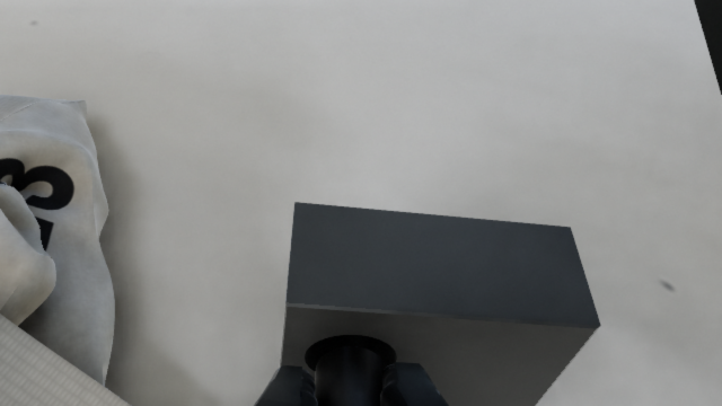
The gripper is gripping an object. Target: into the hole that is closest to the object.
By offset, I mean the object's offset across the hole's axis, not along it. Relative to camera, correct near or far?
Far
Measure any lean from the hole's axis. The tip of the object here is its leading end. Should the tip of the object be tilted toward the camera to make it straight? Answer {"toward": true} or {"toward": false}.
{"toward": true}
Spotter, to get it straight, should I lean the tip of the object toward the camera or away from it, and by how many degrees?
Toward the camera, 15°
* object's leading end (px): (351, 371)
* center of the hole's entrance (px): (350, 358)
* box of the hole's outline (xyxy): [304, 334, 396, 380]
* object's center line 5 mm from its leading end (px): (351, 390)
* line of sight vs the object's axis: 47 degrees
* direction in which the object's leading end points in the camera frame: [0.00, -0.53, 0.85]
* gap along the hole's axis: 3.9 mm
